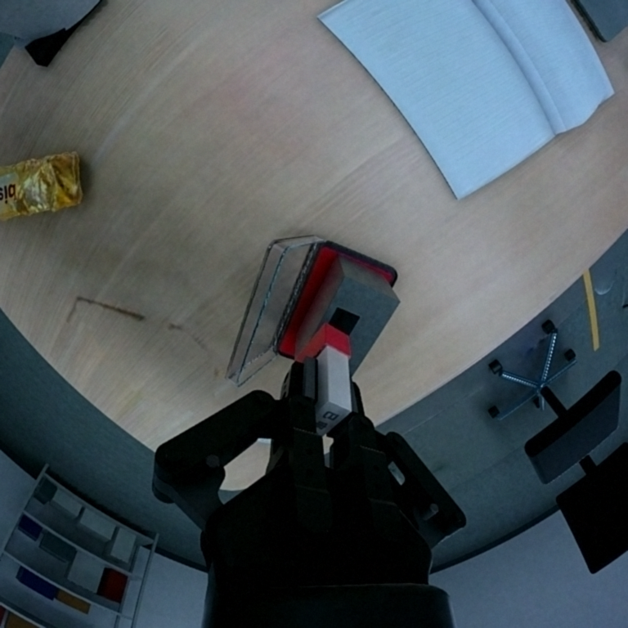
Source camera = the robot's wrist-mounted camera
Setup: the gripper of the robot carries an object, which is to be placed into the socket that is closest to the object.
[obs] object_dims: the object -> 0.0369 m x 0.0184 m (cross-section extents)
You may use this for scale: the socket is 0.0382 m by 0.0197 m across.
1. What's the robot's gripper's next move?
Swing the object's back end 2 degrees right and 3 degrees towards the camera, pivoting on its leading end. Twist it 8 degrees counterclockwise, as seen from its back end. Shift the object 13.0 mm right and 9.2 mm away from the camera. Then push it straight in.

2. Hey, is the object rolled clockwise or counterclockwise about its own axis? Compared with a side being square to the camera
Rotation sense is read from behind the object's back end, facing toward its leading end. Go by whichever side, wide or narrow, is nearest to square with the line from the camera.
Clockwise

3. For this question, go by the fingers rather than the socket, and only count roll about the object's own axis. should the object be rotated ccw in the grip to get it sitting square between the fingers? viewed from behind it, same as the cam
yes

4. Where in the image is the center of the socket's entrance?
[337, 332]

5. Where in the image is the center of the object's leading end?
[320, 348]

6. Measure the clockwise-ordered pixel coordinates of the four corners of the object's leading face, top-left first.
[325, 322], [348, 335], [316, 372], [294, 360]

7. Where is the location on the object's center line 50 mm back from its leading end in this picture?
[320, 404]

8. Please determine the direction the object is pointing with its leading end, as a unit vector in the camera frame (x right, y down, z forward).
[0.02, -0.50, 0.86]

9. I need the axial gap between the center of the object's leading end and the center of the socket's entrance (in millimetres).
33.9 mm

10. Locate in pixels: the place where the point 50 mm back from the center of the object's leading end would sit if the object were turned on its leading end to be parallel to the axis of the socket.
[324, 400]

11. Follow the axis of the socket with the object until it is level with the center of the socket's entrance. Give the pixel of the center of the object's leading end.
[319, 323]
